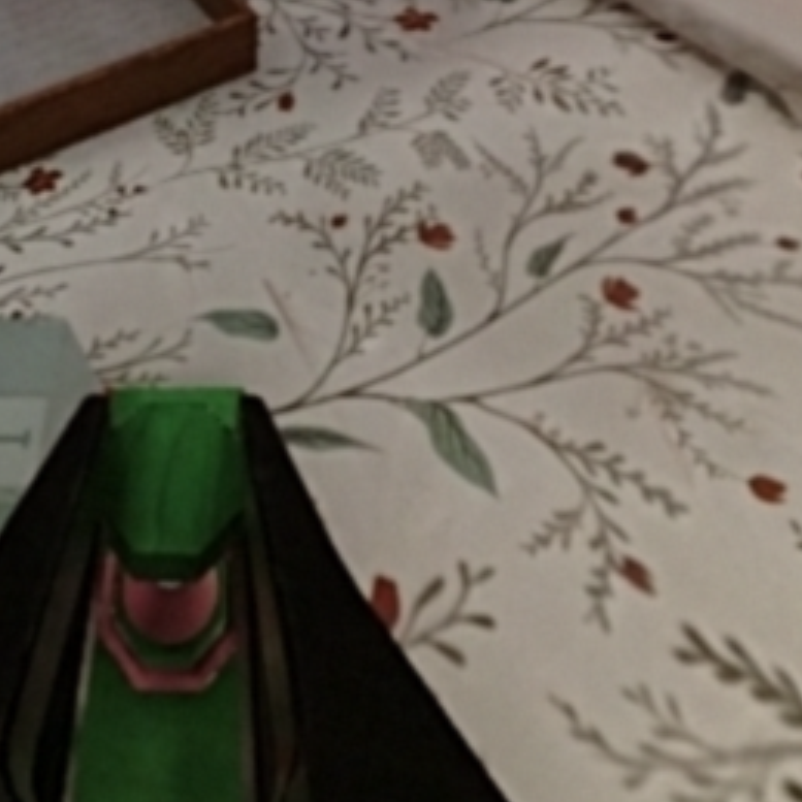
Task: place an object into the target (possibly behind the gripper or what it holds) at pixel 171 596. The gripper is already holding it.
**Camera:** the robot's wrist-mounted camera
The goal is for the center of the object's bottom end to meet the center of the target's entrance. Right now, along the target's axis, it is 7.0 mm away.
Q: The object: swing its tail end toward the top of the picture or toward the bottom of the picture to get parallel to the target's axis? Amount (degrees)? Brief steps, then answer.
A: Leading end at (170, 604)
50 mm back along its center line: (170, 508)
If it were straight, that would be at (138, 582)
The difference has a component of 74.3 px toward the top of the picture
At about 7.55 px/mm, that's 74.3 / 7.55 = 9.8 mm
Its tail end leans asin(9.8 / 50) = 11° that way, so its leading end points toward the bottom of the picture
=> 11 degrees down
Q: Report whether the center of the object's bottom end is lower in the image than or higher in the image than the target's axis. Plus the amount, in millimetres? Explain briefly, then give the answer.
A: Leading end at (170, 604), target at (171, 596)
Gap along the axis ≈ 7.0 mm
Pushed straight in, it lands at (173, 606)
Its miss has a component of 10.5 px toward the bottom of the picture
Scale that way ≈ 5.5 px/mm
Offset = 10.5 / 5.5 = 1.9 mm
=> 1.9 mm lower
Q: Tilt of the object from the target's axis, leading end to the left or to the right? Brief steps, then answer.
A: Leading end at (170, 604)
50 mm back along its center line: (170, 508)
If it were straight, that would be at (138, 582)
The difference has a component of 28.8 px to the right
At about 6.46 px/mm, that's 28.8 / 6.46 = 4.5 mm
Its tail end leans asin(4.5 / 50) = 5° that way, so its leading end points to the left
=> Left
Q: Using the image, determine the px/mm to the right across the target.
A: 4.5
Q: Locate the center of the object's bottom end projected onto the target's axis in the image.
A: (168, 593)
